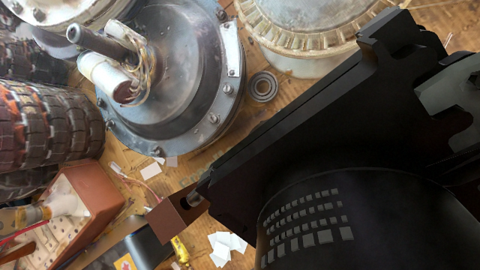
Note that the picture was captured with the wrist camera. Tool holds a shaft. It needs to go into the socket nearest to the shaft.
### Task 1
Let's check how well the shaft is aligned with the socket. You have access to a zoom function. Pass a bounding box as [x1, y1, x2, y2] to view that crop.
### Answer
[140, 160, 240, 260]
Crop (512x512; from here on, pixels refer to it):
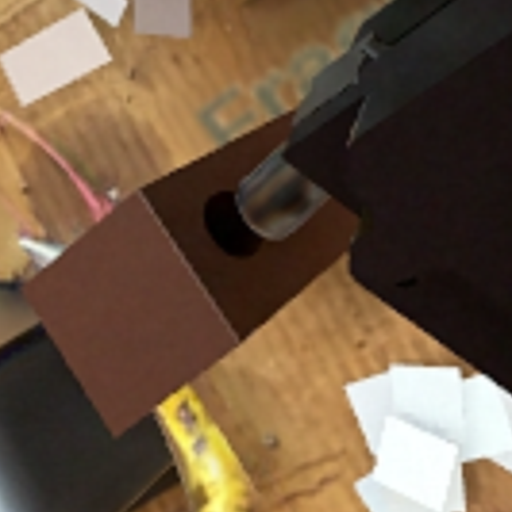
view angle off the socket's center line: 51°
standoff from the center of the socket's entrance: 11.1 mm
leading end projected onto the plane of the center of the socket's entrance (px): (221, 243)

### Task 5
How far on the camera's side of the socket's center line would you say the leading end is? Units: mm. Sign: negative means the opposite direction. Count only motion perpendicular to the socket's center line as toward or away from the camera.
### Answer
6.2

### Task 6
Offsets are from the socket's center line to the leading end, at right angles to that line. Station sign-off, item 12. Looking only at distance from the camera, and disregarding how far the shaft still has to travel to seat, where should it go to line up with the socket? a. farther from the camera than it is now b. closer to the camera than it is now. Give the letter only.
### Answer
a
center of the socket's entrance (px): (233, 223)
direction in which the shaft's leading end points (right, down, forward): [-0.69, 0.67, 0.26]

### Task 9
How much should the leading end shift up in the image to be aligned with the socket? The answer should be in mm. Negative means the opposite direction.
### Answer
1.7

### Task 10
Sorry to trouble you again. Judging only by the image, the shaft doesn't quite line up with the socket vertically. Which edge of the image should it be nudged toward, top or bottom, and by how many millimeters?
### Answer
Top, 1.7 mm
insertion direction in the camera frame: [-0.73, 0.62, 0.27]
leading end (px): (259, 214)
